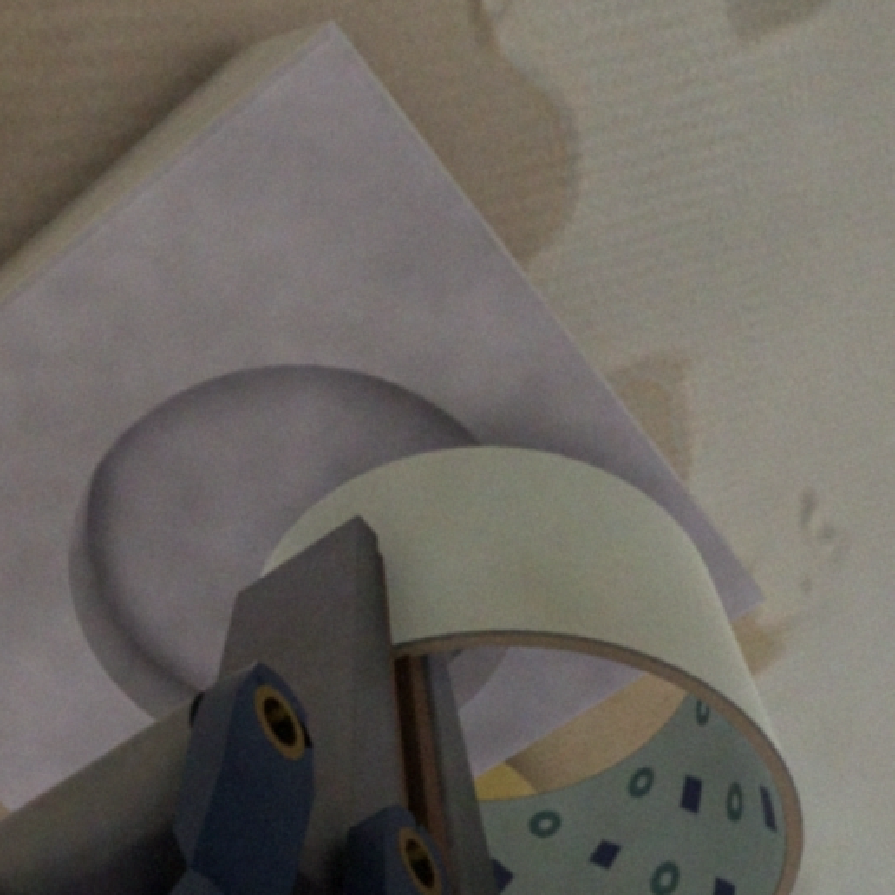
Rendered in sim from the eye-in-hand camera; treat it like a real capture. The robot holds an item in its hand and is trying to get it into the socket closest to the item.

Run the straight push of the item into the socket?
Not yet. Tilt the item's back end 3° right and 6° to the near side, pivoting on its leading end. Shift the item 32.1 mm left and 5.2 mm to the near side. Then guide it straight in.
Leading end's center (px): (479, 643)
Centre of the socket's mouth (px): (298, 579)
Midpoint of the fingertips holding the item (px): (334, 610)
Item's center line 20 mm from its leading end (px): (487, 729)
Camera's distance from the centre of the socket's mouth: 20.3 cm
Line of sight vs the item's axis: 41°
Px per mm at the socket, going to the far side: 4.6
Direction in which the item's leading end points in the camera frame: [0.06, -0.44, 0.89]
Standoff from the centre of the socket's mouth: 15.7 mm
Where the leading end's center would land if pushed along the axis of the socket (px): (470, 594)
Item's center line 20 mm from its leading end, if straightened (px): (494, 719)
